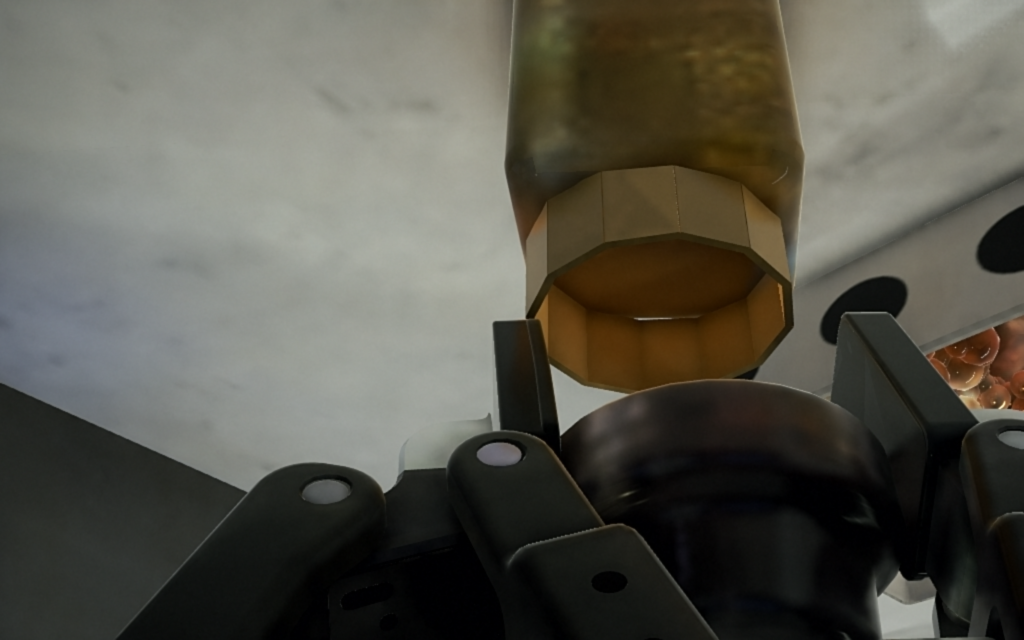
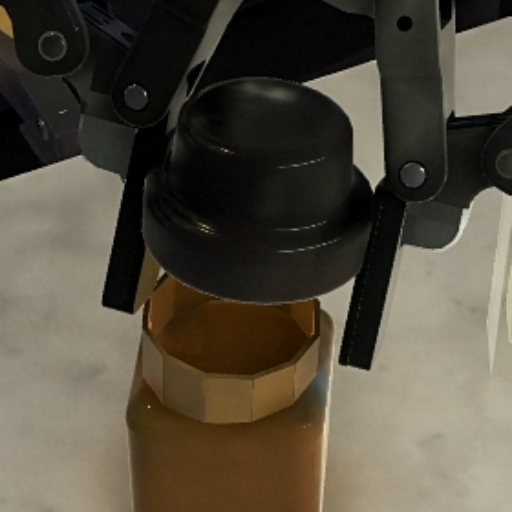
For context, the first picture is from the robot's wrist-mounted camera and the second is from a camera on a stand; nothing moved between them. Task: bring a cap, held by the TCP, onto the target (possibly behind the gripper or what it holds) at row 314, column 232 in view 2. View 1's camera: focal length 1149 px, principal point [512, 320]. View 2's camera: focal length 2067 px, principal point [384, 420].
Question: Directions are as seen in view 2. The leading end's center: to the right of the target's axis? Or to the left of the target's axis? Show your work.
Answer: Leading end at [256, 245], target at [232, 314]
Gap along the axis ≈ 24.1 mm
Pushed straight on, it lands at [252, 327]
Its miss has a component of 20.7 px to the right
Scale that way ≈ 4.69 px/mm
Offset = 20.7 / 4.69 = 4.4 mm
Final answer: right
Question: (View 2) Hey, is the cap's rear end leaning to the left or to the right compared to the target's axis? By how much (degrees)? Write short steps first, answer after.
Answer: Leading end at [256, 245]
30 mm back along its center line: [264, 121]
If it were straight, that would be at [261, 132]
The difference has a component of 2.5 px to the right
At about 5.15 px/mm, that's 2.5 / 5.15 = 0.5 mm
Its rear end leans asin(0.5 / 30) = 1° that way, so its leading end points to the left
Final answer: right, 1°
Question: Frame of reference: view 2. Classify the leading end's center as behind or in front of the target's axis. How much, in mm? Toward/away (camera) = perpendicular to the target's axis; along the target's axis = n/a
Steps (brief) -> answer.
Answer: View 2: leading end at [256, 245], target at [232, 314]
View 1: leading end at [707, 476], target at [660, 321]
Let g be the gap along the axis, d the offset away from view 2's camera, and s the offset to the right in view 2
s ≈ 4.4 mm
In view 2 it looks 14.3 mm out along the axis: 0.71 g + 0.71 d = 14.3
In view 1 it looks 21.2 mm out along the axis: 0.8 g - 0.6 d - 0.05 s = 21.2
Solving: g = 23.9 mm, d = -3.8 mm
Final answer: in front, 3.8 mm
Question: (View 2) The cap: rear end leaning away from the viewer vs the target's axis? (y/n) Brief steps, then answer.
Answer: If it were straight, the cap would be seen about 47° from end-on
It's seen about 54° from end-on
Its rear end leans 54 - 47 = 7° away from the viewer, so its leading end points toward the viewer
Final answer: yes
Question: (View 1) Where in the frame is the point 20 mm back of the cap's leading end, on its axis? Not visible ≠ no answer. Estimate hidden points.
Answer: [722, 608]
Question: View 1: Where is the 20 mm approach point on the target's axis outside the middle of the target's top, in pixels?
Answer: [669, 439]
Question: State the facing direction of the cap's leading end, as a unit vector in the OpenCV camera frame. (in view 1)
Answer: [0.03, -0.71, 0.70]
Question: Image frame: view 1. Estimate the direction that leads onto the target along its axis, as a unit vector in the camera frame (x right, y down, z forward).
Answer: [0.02, -0.79, 0.61]
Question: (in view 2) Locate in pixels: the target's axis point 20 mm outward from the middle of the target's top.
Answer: [234, 246]
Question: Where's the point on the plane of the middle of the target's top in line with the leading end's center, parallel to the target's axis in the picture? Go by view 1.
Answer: [693, 333]
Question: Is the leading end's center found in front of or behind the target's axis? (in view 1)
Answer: behind
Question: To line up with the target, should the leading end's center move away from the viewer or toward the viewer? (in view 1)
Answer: toward
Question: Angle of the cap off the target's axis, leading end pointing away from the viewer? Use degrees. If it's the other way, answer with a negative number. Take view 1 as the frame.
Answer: +7
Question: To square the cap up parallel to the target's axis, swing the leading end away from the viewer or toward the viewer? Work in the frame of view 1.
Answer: toward
